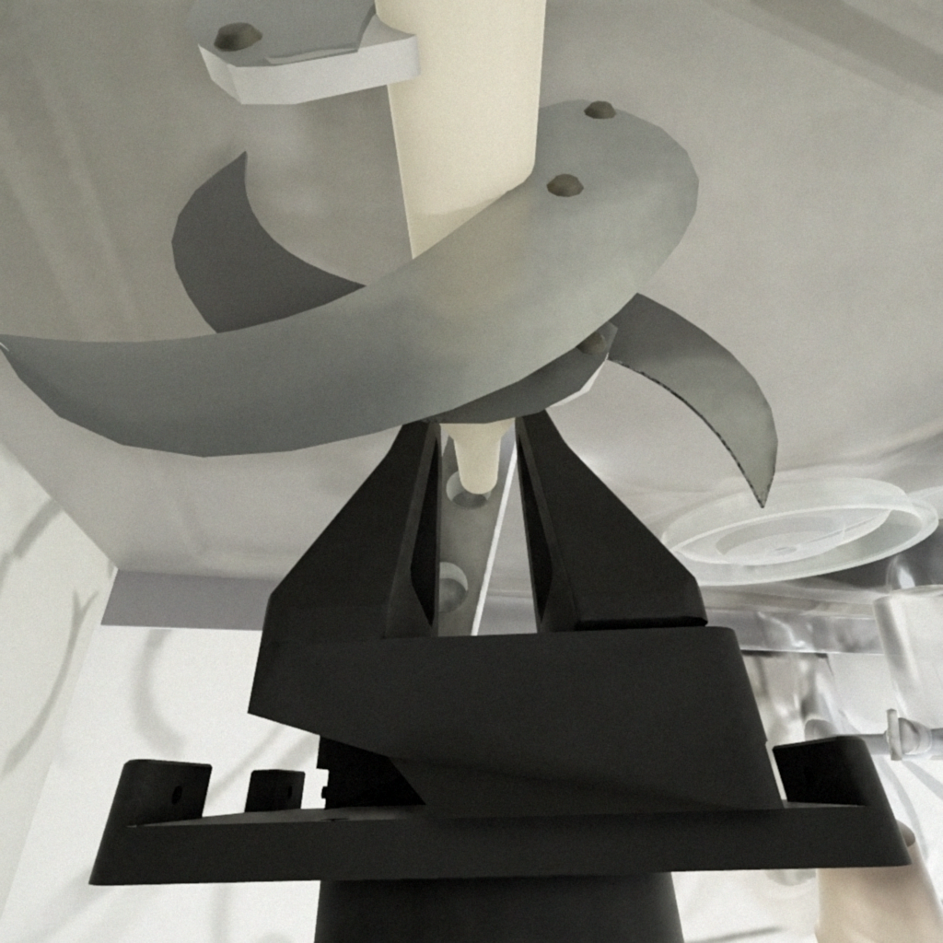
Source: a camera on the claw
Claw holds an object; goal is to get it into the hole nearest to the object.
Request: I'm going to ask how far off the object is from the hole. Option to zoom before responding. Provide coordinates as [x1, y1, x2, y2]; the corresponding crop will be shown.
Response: [380, 350, 570, 540]
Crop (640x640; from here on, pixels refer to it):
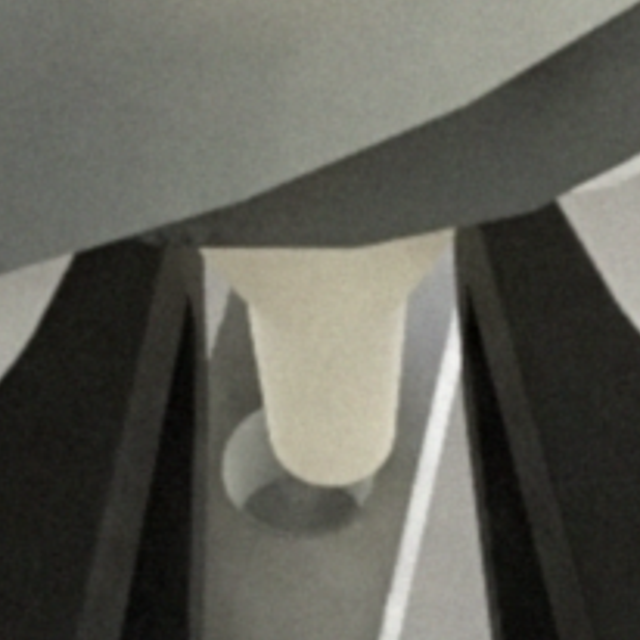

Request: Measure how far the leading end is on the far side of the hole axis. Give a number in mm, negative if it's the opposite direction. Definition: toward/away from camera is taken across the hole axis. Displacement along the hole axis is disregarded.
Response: +2.2

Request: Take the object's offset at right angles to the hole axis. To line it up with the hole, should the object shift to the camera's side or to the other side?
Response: the camera's side
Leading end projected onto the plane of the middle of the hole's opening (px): (332, 446)
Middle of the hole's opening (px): (298, 466)
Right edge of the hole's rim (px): (374, 465)
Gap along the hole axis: 3.0 mm
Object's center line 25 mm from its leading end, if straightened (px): (333, 297)
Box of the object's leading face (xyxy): [270, 380, 393, 486]
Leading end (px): (332, 432)

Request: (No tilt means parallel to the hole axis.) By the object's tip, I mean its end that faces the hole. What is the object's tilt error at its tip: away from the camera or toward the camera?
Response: The tip is off by 4° toward the camera.

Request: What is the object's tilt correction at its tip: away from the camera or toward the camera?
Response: The tip needs 4° away from the camera.
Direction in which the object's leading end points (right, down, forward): [0.03, 0.53, 0.85]
